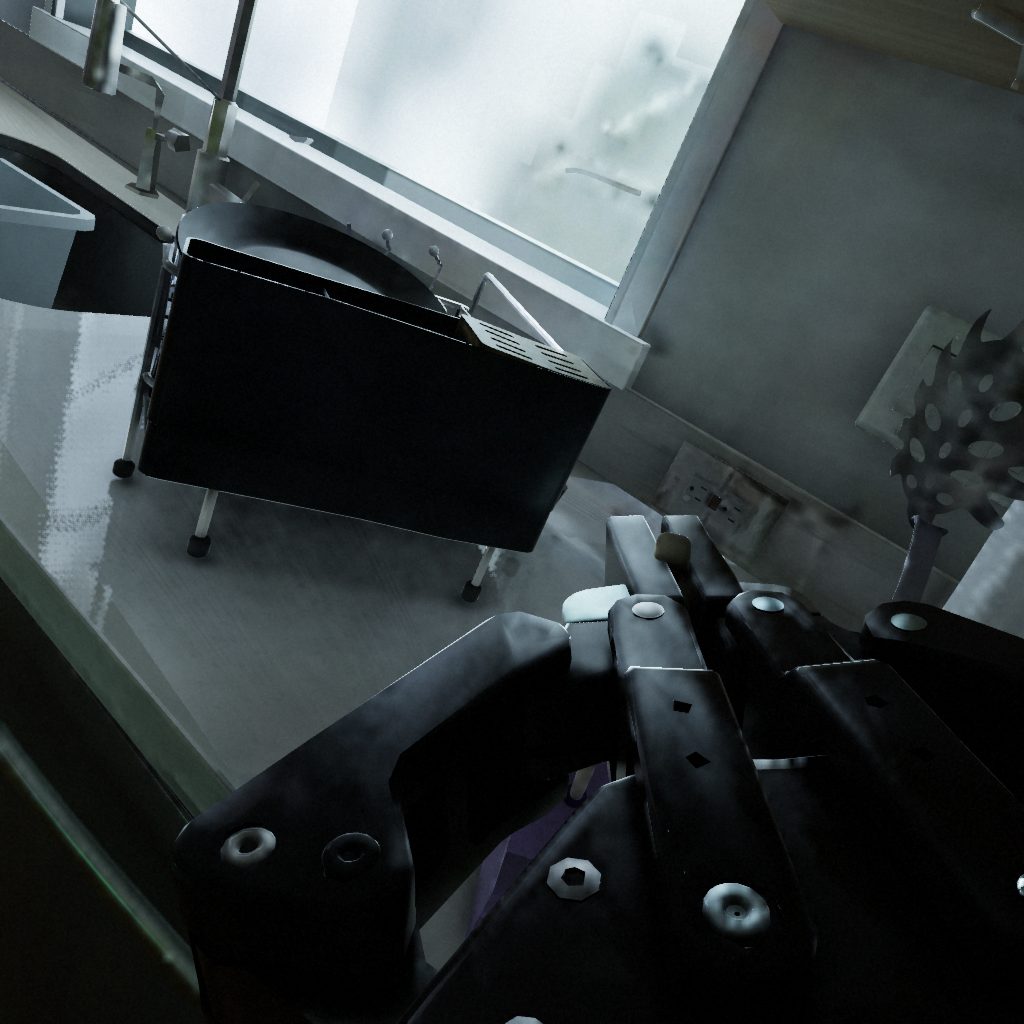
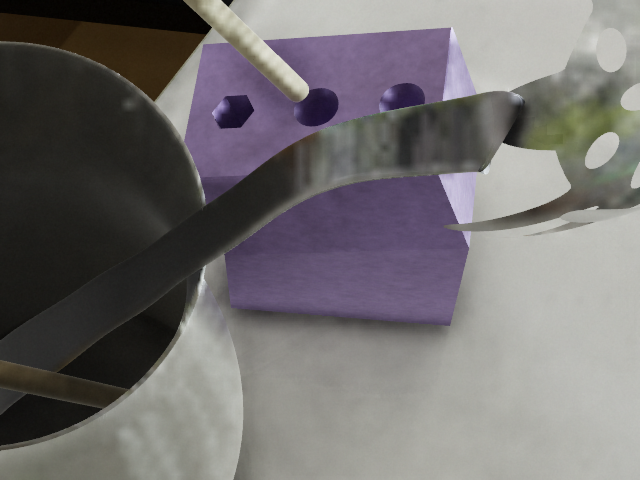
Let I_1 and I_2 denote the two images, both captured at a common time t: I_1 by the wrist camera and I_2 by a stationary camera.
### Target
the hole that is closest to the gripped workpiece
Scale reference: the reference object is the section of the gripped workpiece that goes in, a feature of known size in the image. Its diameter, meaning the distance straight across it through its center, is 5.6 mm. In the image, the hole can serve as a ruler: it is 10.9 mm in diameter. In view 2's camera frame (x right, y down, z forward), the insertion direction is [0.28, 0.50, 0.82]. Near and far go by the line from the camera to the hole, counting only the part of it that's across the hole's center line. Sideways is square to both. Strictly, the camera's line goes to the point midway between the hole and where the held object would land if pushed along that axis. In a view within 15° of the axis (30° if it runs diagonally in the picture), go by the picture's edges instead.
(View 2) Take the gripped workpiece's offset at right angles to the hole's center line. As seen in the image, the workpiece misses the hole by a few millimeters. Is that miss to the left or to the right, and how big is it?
To the left, 1.7 mm
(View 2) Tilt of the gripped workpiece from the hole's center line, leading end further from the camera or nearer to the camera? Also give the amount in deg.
Nearer, 13.2 deg
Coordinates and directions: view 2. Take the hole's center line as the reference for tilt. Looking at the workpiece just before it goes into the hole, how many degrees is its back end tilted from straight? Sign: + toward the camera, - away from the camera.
-13.2°
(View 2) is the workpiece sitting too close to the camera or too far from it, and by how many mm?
too far from the camera, 1.0 mm
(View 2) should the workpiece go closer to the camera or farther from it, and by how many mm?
closer to the camera, 1.0 mm
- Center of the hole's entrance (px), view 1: (574, 796)
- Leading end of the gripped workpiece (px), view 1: (576, 793)
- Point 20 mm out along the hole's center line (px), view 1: (585, 770)
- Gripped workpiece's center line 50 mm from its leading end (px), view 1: (587, 766)
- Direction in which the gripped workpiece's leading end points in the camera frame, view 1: [-0.01, 0.50, 0.87]
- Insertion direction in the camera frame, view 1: [-0.16, 0.74, 0.65]
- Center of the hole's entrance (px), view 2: (316, 107)
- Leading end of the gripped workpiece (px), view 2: (302, 94)
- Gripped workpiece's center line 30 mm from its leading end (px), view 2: (222, 19)
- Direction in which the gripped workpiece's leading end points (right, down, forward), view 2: [0.59, 0.51, 0.63]
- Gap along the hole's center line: 5.2 mm
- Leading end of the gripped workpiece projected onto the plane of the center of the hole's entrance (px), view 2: (308, 107)
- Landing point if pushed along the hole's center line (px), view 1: (573, 800)
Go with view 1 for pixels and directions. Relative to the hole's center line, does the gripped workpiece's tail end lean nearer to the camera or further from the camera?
Nearer
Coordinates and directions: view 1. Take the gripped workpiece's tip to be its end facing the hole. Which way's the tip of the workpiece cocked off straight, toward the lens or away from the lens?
Away
